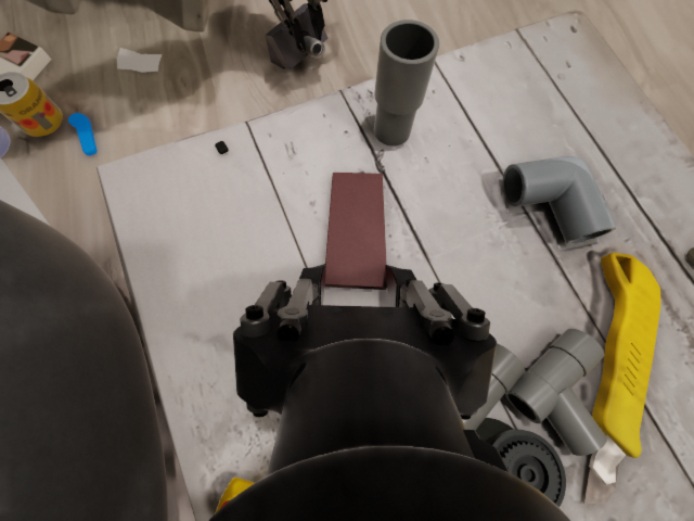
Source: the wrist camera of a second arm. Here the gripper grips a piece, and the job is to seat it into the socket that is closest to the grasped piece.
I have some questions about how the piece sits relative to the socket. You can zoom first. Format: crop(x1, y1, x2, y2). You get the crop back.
crop(250, 0, 360, 110)
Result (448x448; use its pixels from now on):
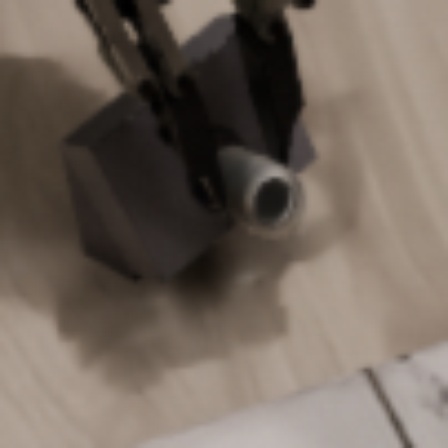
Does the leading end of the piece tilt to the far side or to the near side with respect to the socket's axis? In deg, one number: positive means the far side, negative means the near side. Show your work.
Leading end at (232,178)
30 mm back along its center line: (262,196)
If it were straight, that would be at (271,185)
The difference has a component of 7.5 px to the near side
At about 2.54 px/mm, that's 7.5 / 2.54 = 3.0 mm
Its tail end leans asin(3.0 / 30) = 6° that way, so its leading end points to the far side
Answer: 6
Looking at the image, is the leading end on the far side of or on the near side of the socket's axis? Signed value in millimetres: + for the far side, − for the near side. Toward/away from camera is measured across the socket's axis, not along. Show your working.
Leading end at (232,178), socket at (219,169)
Gap along the axis ≈ 15.4 mm
Pushed straight in, it lands at (213,174)
Its miss has a component of 5.5 px to the near side
Scale that way ≈ 2.45 px/mm
Offset = 5.5 / 2.45 = 2.2 mm
Answer: -2.2
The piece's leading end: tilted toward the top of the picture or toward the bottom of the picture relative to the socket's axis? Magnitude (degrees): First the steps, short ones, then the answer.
Leading end at (232,178)
30 mm back along its center line: (262,196)
If it were straight, that would be at (271,185)
The difference has a component of 11.9 px toward the bottom of the picture
At about 3.29 px/mm, that's 11.9 / 3.29 = 3.6 mm
Its tail end leans asin(3.6 / 30) = 7° that way, so its leading end points toward the top of the picture
Answer: 7° up
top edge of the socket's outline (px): (222,132)
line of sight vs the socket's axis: 27°
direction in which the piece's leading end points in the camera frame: [-0.43, -0.62, 0.66]
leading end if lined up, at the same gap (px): (238,173)
